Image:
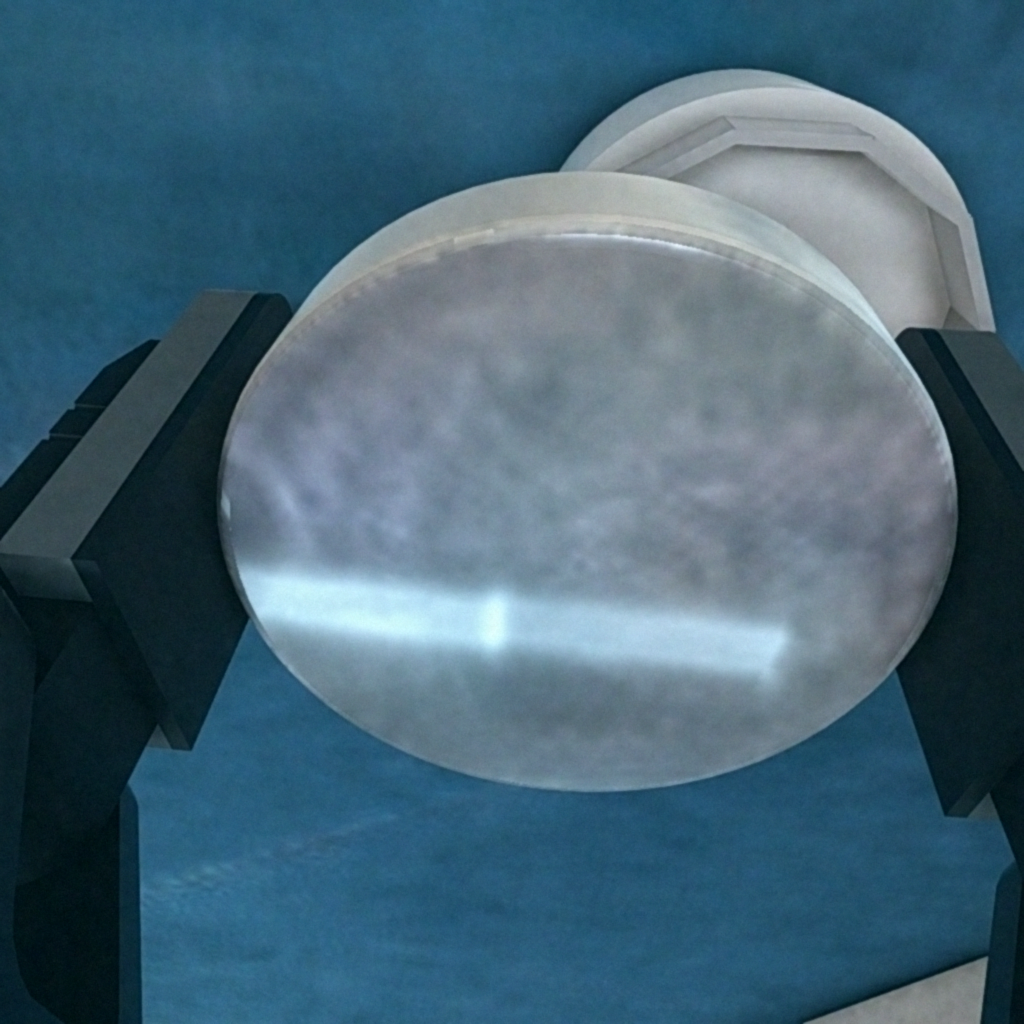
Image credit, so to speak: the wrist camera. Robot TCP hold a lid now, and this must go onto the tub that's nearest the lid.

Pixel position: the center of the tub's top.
(750, 371)
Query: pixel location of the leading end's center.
(574, 496)
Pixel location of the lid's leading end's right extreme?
(909, 437)
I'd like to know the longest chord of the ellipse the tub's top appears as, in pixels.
481
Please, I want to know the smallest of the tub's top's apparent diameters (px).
404
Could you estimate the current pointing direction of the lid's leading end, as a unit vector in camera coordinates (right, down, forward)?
[0.08, -0.61, 0.79]
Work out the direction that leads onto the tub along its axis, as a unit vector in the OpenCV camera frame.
[0.08, -0.55, 0.83]
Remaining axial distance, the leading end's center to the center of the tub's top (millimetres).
24.6 mm
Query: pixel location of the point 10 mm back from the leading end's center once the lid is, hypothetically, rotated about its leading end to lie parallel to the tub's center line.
(572, 561)
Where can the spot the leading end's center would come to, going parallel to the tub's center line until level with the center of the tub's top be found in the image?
(576, 385)
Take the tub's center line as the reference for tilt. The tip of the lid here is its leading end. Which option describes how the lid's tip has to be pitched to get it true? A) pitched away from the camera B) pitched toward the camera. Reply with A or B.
A
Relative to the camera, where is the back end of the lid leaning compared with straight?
Away from the camera
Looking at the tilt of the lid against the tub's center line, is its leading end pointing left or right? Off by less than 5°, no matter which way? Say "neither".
neither
